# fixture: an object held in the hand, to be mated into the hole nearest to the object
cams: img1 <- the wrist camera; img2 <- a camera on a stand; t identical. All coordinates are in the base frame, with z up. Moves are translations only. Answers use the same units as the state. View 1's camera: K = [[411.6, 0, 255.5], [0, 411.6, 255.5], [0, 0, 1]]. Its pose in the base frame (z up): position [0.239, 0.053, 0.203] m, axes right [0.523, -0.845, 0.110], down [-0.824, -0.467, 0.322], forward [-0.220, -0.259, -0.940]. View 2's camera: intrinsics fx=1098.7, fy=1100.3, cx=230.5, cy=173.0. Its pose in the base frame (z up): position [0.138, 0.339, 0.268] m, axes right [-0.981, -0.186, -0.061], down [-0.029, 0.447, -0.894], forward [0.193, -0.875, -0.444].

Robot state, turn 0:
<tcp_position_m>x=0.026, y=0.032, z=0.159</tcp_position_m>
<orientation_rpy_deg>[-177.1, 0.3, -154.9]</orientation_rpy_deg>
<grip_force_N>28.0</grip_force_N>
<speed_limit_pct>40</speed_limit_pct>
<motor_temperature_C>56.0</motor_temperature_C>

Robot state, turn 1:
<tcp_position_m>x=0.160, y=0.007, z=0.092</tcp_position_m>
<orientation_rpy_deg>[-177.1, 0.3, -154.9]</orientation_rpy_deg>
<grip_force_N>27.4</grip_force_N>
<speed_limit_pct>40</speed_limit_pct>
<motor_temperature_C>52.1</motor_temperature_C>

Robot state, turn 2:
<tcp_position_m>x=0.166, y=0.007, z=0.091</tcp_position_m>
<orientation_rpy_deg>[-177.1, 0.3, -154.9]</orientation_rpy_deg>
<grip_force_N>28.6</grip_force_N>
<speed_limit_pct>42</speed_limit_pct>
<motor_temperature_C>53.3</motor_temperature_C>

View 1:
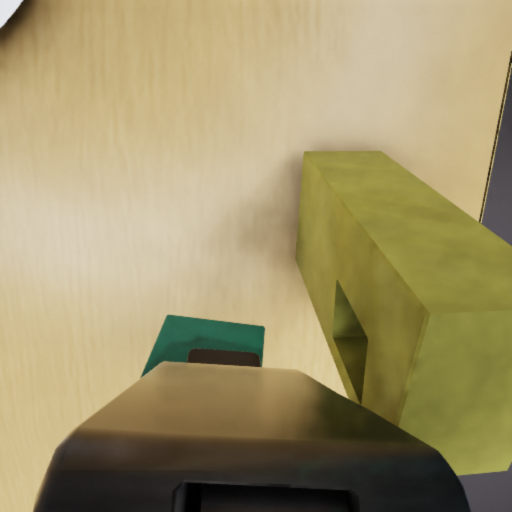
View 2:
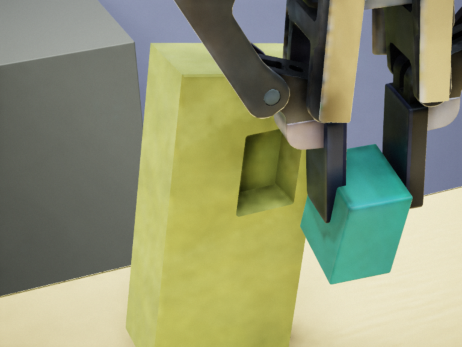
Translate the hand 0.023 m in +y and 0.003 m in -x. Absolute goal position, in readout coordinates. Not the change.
x=0.163, y=0.030, z=0.091

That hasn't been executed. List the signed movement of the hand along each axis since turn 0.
x=0.140, y=-0.025, z=-0.068
